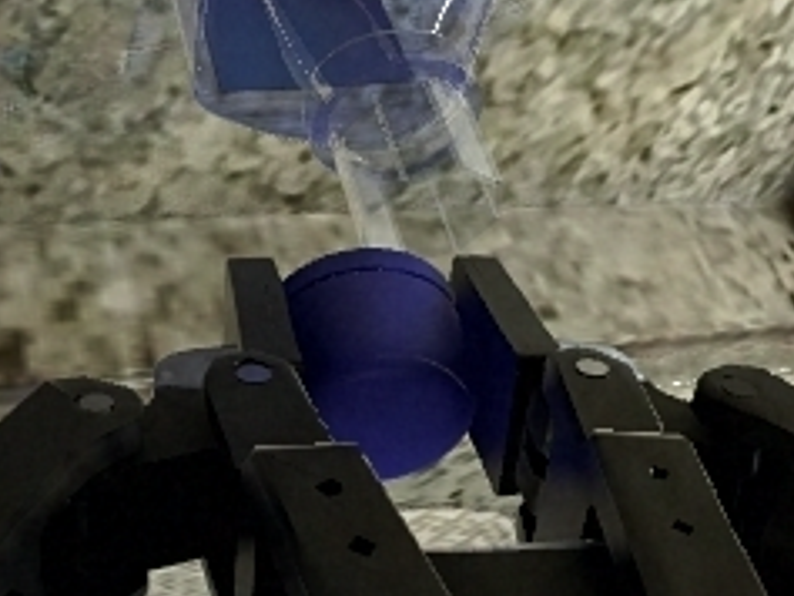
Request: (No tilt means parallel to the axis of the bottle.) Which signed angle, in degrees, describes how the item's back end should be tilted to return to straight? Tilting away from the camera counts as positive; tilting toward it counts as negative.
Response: +14.1°
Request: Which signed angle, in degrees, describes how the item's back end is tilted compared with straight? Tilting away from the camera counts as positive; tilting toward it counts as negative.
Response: -14.1°
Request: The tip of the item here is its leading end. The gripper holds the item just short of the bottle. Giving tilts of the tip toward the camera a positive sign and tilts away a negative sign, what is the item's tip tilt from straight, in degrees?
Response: -14.1°
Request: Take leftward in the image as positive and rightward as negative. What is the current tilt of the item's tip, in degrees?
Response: -3.8°
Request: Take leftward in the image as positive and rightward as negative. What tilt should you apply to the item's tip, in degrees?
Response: 3.8°
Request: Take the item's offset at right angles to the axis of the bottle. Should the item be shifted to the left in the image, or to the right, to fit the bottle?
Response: It should be shifted to the right.
